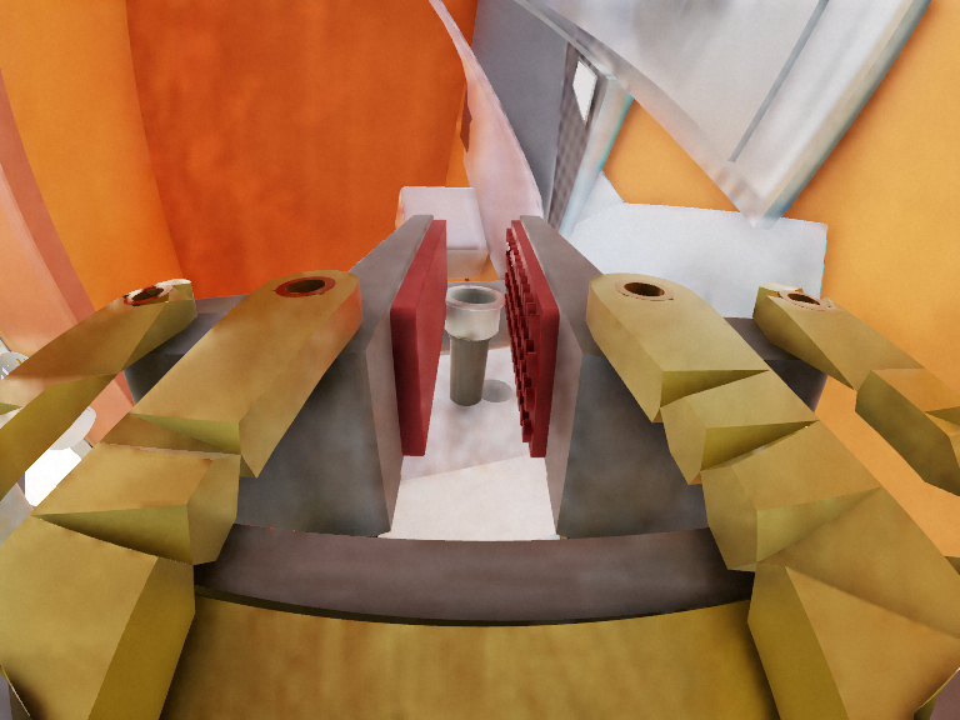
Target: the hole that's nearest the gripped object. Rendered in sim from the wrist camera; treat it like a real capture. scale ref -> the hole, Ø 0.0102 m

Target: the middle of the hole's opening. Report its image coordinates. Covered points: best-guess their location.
(493, 390)

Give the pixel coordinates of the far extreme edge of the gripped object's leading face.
(466, 390)

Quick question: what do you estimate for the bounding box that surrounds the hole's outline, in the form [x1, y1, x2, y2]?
[474, 379, 512, 402]

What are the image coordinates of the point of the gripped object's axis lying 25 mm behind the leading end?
(472, 305)

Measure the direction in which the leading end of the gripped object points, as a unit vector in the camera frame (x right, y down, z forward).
[-0.08, 0.89, 0.45]

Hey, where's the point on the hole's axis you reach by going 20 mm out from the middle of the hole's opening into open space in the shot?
(504, 324)

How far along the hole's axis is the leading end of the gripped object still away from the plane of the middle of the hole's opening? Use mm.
1 mm

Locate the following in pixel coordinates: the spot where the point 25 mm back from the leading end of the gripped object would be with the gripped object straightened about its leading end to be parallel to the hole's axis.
(475, 310)

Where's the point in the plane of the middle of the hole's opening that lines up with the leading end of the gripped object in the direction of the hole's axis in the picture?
(465, 402)

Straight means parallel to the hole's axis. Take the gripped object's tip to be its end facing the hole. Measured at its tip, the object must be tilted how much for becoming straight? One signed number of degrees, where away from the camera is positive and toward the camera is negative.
+7°

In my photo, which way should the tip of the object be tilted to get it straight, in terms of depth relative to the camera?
Away from the camera

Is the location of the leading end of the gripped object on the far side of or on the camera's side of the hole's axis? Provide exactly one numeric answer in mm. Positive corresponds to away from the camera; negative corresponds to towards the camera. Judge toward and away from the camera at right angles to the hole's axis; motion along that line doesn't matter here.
-7

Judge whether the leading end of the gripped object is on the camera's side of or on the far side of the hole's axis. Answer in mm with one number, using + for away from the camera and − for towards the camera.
-7

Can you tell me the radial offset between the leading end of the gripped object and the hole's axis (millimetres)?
10 mm
